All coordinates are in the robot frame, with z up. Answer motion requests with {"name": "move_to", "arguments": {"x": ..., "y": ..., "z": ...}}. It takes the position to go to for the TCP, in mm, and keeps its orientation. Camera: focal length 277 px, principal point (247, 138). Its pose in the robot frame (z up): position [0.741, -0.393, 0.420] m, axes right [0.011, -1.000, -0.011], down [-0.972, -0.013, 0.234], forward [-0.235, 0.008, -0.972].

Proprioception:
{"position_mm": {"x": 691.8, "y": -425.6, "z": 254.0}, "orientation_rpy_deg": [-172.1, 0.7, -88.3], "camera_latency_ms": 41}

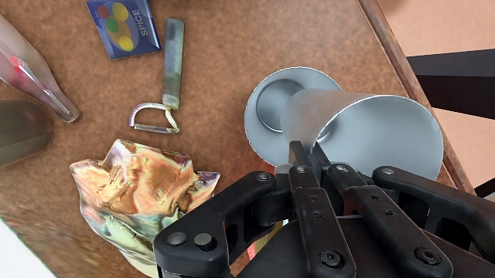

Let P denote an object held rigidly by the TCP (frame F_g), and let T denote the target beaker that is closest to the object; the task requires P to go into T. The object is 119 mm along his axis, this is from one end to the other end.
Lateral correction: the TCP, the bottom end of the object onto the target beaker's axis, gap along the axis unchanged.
{"name": "move_to", "arguments": {"x": 684.5, "y": -418.4, "z": 254.0}}

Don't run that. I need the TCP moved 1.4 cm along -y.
{"name": "move_to", "arguments": {"x": 691.8, "y": -439.6, "z": 254.0}}

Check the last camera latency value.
41 ms
